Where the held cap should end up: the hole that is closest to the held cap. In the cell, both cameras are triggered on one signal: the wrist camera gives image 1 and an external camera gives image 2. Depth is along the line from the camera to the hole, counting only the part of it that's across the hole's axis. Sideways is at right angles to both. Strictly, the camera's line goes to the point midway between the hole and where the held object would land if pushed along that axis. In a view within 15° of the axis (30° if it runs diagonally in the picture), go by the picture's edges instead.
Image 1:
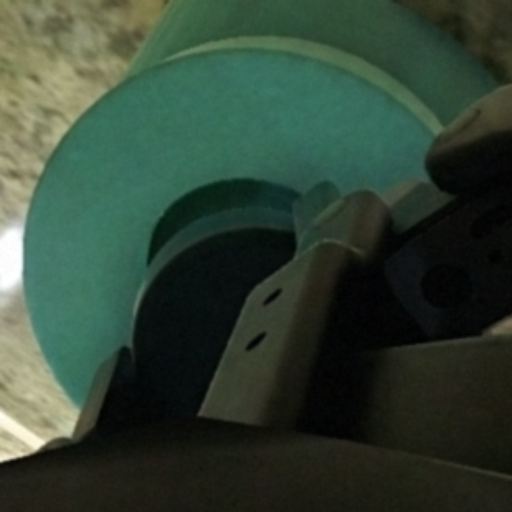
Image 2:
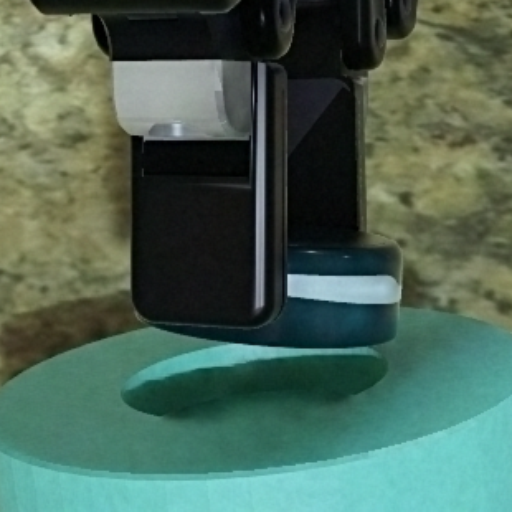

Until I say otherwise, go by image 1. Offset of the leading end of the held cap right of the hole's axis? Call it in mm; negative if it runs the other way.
+3
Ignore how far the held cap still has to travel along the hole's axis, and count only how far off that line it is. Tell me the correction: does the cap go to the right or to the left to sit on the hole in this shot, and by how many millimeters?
To the left, 3 millimeters
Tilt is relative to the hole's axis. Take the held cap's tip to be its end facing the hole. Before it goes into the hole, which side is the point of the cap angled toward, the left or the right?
It's angled toward the left.
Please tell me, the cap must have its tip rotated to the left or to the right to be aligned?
To the right.
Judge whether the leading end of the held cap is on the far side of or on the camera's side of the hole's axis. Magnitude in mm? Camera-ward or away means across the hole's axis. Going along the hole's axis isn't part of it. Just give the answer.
far side, 1 mm
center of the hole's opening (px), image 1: [246, 290]
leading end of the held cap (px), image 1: [250, 318]
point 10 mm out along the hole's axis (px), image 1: [237, 309]
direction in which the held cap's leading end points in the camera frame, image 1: [-0.02, -0.35, 0.94]
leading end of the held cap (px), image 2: [265, 324]
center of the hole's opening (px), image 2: [253, 376]
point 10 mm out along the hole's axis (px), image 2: [245, 314]
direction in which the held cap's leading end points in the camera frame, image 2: [-0.06, 1.00, 0.03]
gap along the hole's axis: 8 mm
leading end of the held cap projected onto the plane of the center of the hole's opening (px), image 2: [271, 376]
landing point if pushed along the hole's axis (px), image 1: [257, 302]
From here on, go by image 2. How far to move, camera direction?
1 mm away from the camera.
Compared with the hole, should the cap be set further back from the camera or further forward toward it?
Further back
